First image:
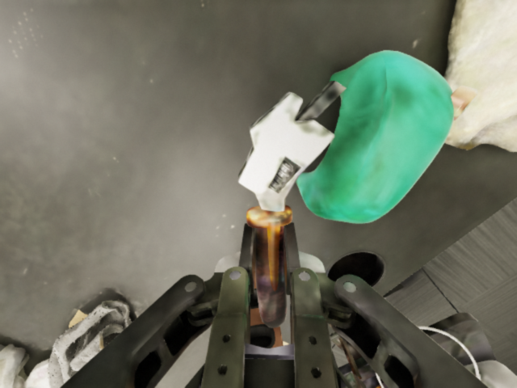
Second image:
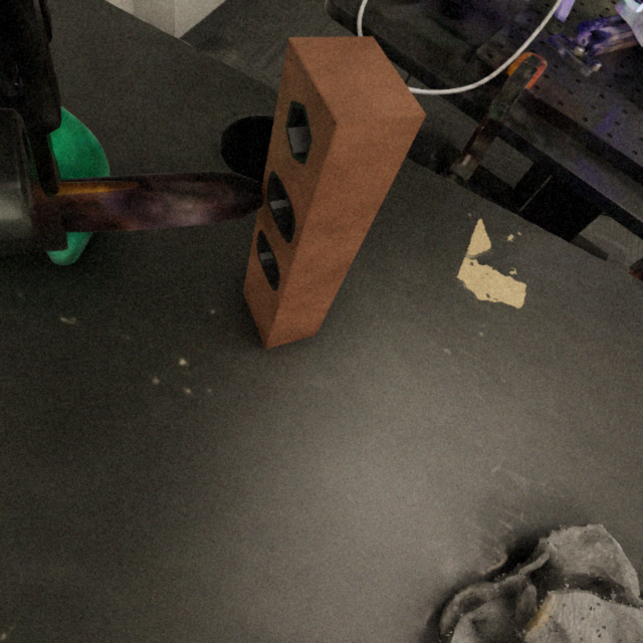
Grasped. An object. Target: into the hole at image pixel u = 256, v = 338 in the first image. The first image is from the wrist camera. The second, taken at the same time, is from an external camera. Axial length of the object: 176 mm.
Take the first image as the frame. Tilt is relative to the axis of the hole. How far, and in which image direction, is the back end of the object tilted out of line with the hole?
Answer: 6.0° to the right
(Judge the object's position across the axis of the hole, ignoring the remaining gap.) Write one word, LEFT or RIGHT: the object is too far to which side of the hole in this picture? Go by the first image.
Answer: RIGHT
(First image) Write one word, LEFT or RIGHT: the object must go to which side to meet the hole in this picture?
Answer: LEFT
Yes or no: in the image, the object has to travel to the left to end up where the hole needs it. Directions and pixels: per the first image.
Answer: Yes
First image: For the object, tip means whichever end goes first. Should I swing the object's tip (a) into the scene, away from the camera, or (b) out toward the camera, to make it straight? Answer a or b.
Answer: b
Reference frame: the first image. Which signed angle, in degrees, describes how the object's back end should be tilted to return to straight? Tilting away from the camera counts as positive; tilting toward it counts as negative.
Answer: +2.3°
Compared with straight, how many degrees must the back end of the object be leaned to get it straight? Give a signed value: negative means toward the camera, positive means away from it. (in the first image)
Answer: +2.3°
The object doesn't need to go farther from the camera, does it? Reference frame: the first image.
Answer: No, it doesn't.
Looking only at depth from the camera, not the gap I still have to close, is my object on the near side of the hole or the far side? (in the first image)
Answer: It's on the far side.
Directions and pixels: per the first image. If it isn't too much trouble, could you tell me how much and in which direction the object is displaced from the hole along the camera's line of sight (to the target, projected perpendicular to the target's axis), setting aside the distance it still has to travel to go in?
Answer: 6.1 mm away from the camera
